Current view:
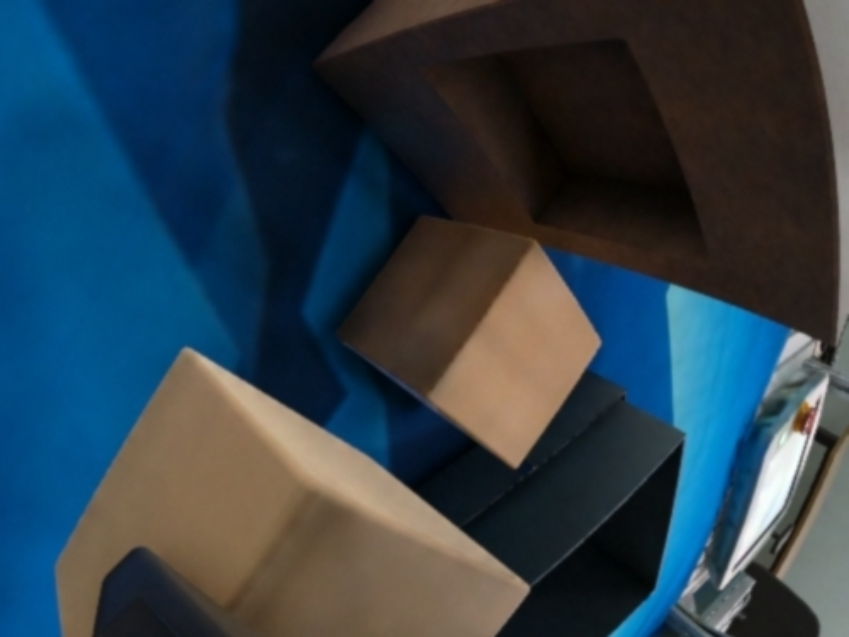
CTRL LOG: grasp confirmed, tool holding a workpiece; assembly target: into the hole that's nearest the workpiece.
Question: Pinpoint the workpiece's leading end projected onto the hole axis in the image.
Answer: [352, 449]

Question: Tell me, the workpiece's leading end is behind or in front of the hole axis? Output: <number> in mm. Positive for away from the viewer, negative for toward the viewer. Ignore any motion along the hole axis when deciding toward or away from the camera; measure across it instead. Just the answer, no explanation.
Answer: -16.8

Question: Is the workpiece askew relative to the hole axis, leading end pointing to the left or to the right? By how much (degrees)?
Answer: Left, 4°

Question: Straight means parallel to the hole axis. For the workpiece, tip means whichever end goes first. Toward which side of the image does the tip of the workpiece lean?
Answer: Left

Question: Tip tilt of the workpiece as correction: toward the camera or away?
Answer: As correction, the tip should be tilted 2° toward the camera.

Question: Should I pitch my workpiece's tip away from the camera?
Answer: No.

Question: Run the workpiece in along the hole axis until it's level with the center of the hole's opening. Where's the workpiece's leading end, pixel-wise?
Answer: [599, 129]

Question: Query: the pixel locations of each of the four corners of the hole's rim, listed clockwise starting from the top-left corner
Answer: [417, 68], [624, 38], [713, 270], [535, 223]

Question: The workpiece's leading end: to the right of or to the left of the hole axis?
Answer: Right

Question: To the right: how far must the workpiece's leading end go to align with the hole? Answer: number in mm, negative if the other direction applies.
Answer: -2.2

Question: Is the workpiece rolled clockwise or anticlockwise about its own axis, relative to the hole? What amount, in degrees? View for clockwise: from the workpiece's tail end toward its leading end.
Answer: Clockwise, 1°

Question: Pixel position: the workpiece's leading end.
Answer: [354, 464]

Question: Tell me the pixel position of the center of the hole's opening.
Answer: [569, 156]
